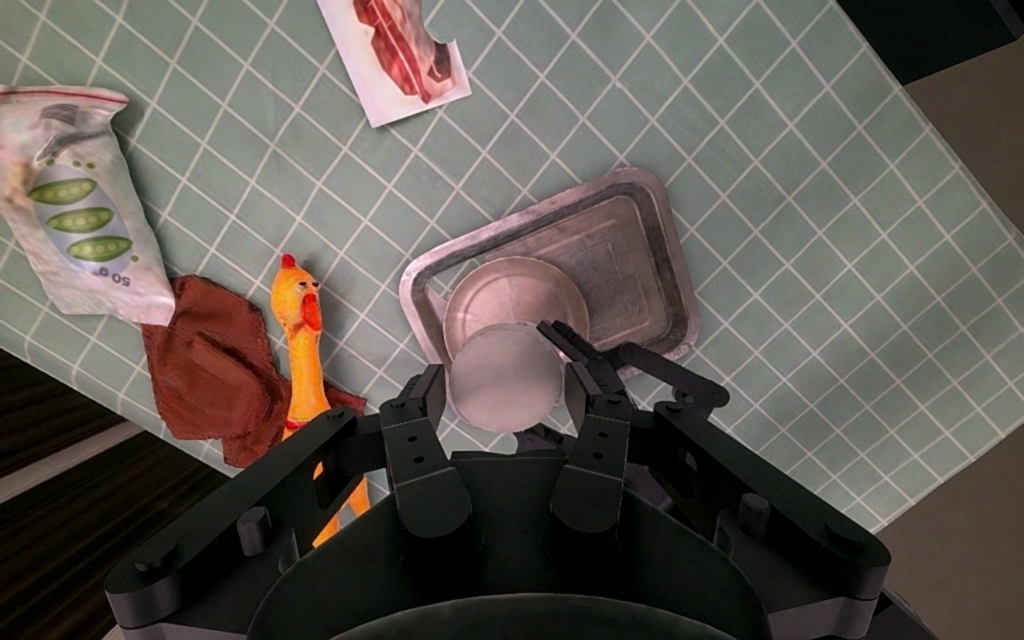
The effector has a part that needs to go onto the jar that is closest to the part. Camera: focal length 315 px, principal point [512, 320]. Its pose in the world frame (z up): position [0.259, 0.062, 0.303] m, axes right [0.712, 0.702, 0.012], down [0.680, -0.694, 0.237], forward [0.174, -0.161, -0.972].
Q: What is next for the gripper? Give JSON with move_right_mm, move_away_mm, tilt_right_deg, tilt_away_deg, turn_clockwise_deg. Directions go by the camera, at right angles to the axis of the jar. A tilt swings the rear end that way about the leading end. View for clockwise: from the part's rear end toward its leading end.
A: {"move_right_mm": 7.0, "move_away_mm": 9.8, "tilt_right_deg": -1, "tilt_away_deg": 0, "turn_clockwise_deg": 0}
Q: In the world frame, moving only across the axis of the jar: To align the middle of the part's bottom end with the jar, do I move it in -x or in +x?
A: +x
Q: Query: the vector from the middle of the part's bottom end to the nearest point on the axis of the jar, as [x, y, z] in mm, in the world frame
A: [11.9, -1.4, 0.0]
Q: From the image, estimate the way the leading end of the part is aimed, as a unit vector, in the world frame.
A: [-0.01, -0.01, -1.00]
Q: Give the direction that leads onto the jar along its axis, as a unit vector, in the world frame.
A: [0.00, 0.00, -1.00]
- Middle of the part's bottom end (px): [508, 375]
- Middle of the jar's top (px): [522, 379]
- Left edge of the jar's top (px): [481, 382]
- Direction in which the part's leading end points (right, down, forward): [-0.03, -0.24, 0.97]
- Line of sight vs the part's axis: 24°
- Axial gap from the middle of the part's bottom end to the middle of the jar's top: 15.6 mm
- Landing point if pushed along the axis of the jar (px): [508, 364]
